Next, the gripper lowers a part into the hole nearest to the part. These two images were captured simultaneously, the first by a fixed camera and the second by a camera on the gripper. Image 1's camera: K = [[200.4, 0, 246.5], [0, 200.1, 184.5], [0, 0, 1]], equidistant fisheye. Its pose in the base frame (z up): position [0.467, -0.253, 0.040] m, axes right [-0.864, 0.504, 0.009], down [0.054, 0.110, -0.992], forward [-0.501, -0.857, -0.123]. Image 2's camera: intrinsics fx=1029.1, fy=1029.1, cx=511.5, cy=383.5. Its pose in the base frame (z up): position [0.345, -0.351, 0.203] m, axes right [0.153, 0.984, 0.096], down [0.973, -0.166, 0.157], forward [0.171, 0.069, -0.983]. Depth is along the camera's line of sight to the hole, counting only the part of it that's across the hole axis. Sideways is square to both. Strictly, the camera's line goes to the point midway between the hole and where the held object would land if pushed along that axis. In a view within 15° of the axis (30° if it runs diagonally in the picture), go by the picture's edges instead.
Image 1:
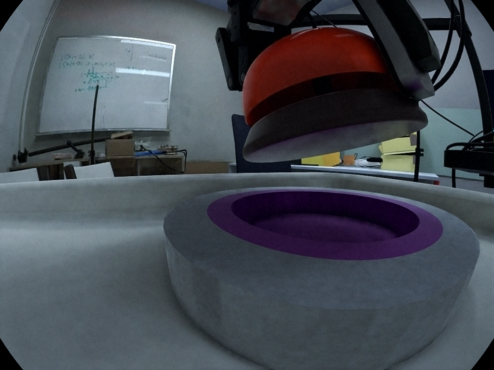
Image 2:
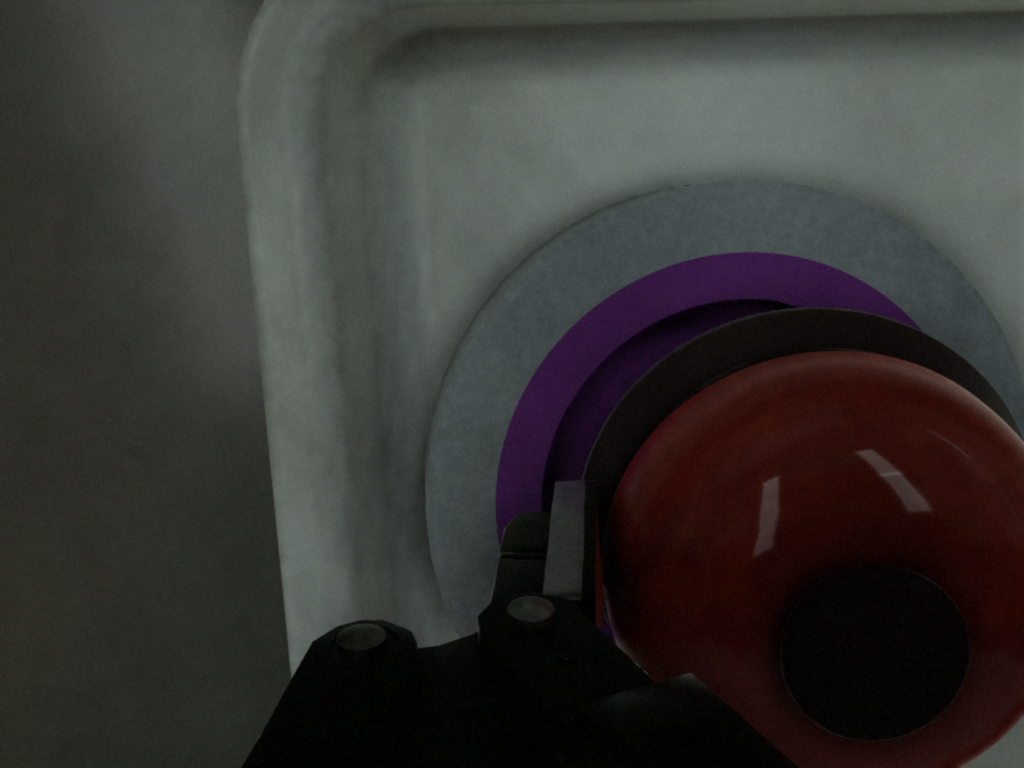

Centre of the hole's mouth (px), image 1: (324, 205)
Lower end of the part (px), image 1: (336, 147)
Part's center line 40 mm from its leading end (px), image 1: (311, 56)
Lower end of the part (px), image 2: (797, 519)
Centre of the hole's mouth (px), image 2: (739, 498)
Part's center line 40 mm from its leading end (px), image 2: (860, 647)
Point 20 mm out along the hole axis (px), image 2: (777, 530)
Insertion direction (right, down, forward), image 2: [-0.10, -0.16, 0.98]
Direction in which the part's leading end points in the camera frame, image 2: [0.07, -0.27, 0.96]
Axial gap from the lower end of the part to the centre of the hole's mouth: 23 mm
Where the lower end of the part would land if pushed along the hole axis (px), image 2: (752, 484)
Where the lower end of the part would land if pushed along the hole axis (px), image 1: (333, 206)
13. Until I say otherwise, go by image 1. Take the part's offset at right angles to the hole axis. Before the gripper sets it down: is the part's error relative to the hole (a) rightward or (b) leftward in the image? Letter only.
a
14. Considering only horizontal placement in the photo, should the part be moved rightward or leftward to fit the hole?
It should be moved leftward.
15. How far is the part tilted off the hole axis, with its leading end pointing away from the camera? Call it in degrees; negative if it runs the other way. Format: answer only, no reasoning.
-2
